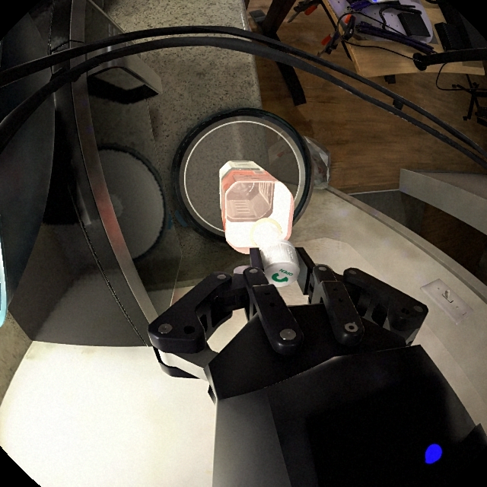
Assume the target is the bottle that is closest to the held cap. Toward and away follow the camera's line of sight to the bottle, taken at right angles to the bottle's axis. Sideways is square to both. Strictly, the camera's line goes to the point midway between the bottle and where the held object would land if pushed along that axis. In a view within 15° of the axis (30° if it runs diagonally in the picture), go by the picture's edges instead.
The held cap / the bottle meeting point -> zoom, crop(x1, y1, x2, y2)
crop(230, 210, 330, 310)
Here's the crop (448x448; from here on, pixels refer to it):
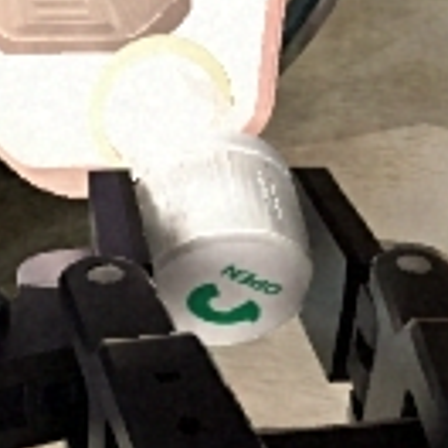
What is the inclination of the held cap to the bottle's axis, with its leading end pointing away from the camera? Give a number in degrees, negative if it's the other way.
-12
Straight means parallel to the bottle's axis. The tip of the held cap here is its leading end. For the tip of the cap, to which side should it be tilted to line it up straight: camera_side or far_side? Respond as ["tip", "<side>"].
["tip", "far_side"]
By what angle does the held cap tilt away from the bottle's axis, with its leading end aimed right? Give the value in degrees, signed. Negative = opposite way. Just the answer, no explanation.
11
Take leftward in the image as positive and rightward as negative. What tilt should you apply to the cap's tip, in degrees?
11°
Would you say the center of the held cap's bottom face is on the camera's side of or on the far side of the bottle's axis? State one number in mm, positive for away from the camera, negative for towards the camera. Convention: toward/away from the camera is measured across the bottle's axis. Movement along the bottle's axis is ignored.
-3
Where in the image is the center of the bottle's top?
(184, 154)
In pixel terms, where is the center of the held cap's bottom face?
(203, 192)
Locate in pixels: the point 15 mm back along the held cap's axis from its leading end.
(215, 257)
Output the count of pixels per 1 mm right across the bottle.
5.1
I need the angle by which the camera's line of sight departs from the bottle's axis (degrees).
31
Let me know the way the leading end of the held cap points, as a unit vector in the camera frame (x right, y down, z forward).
[-0.03, -0.68, 0.73]
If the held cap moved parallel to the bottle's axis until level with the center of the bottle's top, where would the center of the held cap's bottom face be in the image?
(179, 141)
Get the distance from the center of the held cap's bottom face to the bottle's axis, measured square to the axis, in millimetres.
3
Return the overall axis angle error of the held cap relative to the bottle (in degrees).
16
